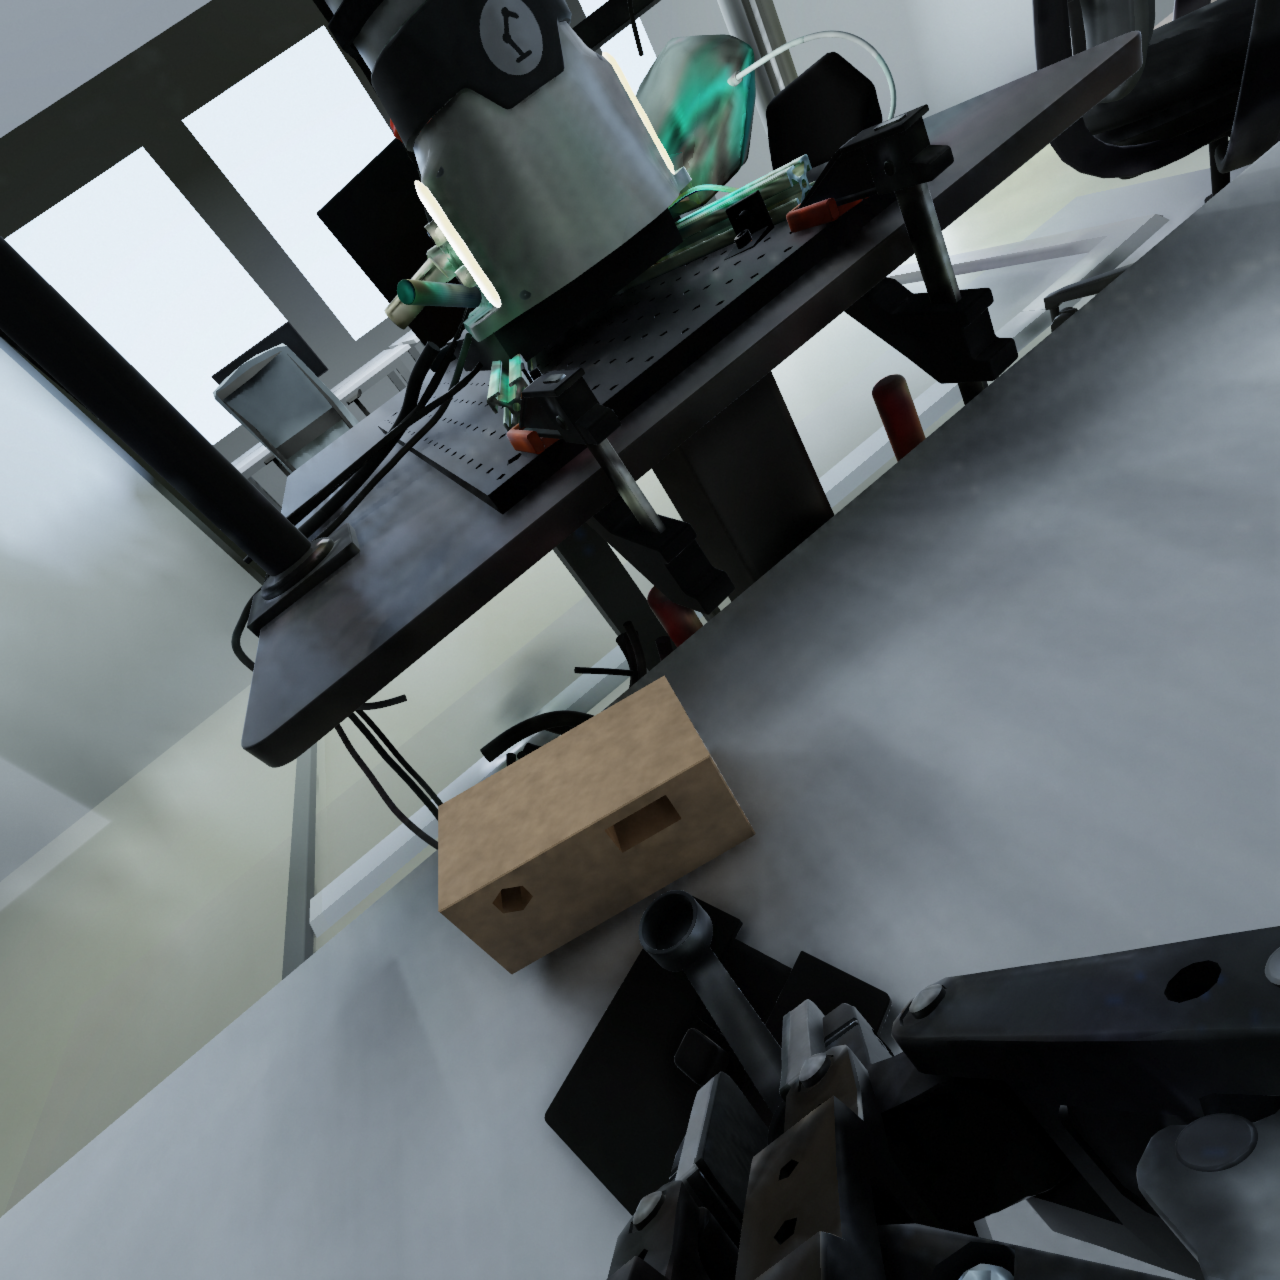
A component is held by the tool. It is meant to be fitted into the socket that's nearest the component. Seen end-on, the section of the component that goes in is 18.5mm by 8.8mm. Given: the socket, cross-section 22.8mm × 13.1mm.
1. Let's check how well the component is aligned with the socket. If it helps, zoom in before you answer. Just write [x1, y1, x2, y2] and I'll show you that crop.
[420, 750, 870, 1200]
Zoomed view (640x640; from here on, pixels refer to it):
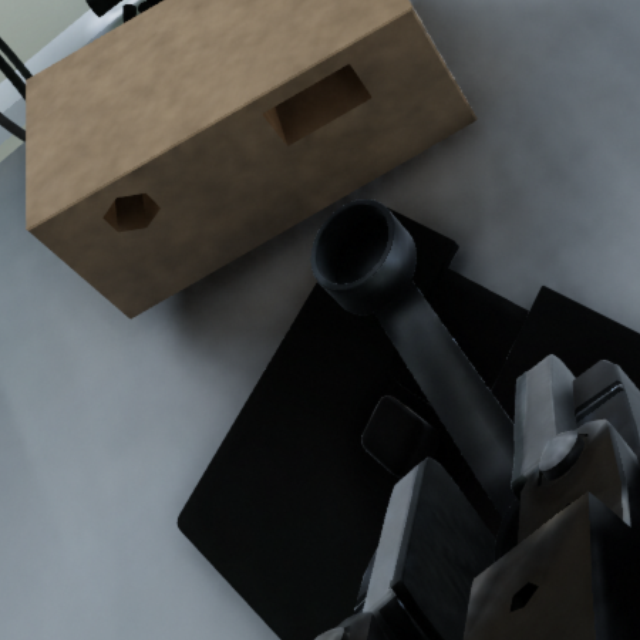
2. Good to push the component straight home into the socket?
Not yet. Tilt the component's tail end 11° left and 10° away from the camera, pivoting on its leading end. Turn it 4° clockwise, as seen from its tail end. Shift the component 3.7 mm right. Then push it straight in.
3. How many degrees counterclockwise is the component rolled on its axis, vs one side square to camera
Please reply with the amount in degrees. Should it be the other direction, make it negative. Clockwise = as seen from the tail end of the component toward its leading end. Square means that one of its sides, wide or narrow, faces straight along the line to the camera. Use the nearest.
6
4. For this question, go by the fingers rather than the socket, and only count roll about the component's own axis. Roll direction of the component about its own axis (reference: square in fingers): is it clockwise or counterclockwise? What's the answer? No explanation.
clockwise
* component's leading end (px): [343, 225]
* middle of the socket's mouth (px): [318, 105]
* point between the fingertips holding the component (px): [530, 488]
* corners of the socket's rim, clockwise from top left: [261, 114], [349, 63], [372, 97], [287, 146]
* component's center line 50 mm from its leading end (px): [477, 423]
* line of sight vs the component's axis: 43°
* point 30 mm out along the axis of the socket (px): [357, 210]
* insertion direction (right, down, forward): [-0.26, -0.47, 0.85]
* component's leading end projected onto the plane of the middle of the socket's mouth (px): [303, 113]
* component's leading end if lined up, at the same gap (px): [359, 216]
